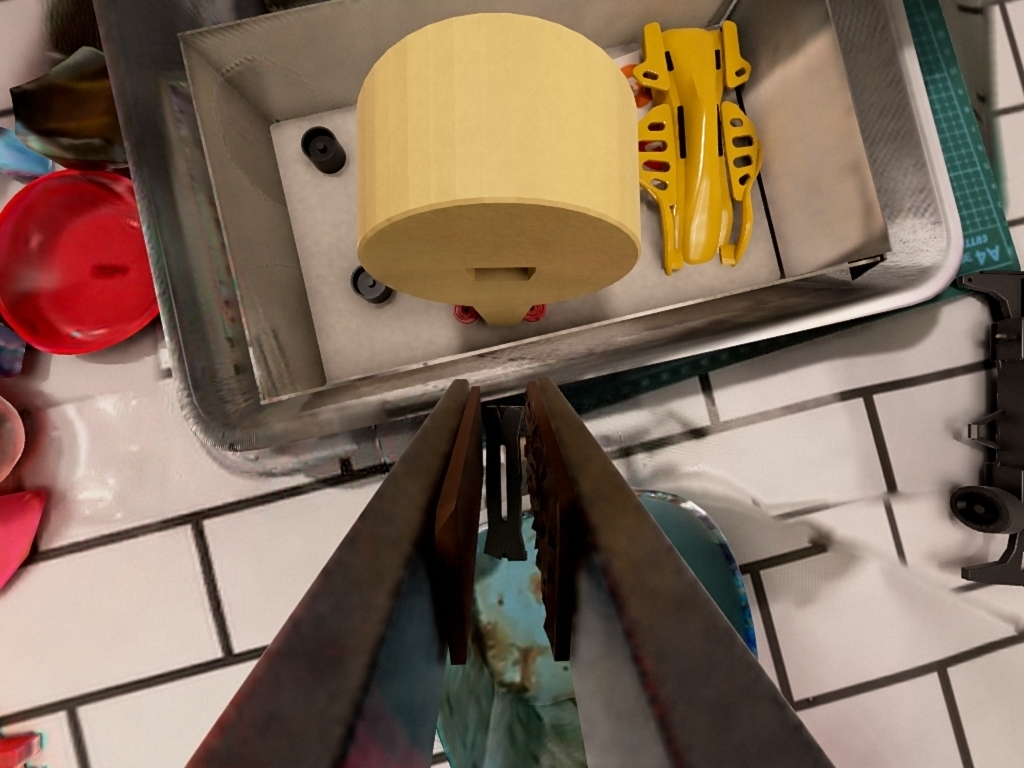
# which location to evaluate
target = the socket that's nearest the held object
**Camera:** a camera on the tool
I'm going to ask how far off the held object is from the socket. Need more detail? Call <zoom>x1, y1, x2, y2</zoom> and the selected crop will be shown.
<zoom>260, 210, 730, 680</zoom>
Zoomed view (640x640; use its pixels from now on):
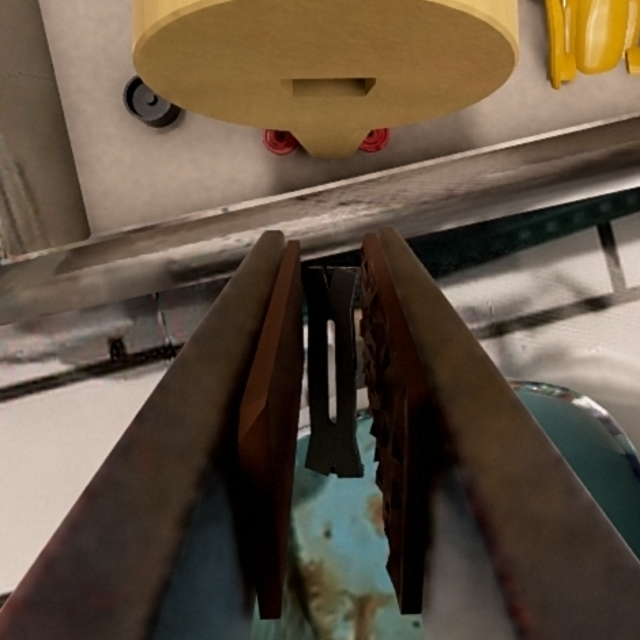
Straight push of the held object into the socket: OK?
No. Turn the held object 21° clockwise, as seen from its back end. Then guide it straight in.
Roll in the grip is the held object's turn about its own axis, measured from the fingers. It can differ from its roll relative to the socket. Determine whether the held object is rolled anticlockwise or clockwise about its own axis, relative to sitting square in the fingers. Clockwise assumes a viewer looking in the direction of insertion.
anticlockwise
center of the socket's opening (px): (328, 88)
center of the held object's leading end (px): (332, 265)
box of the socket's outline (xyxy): [279, 77, 376, 97]
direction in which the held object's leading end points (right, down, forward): [-0.02, -1.00, 0.00]
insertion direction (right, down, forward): [-0.02, -1.00, 0.02]
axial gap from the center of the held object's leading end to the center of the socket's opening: 34.6 mm
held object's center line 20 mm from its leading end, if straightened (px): (334, 369)
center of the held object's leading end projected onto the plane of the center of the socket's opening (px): (329, 88)
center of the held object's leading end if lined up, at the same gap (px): (332, 266)
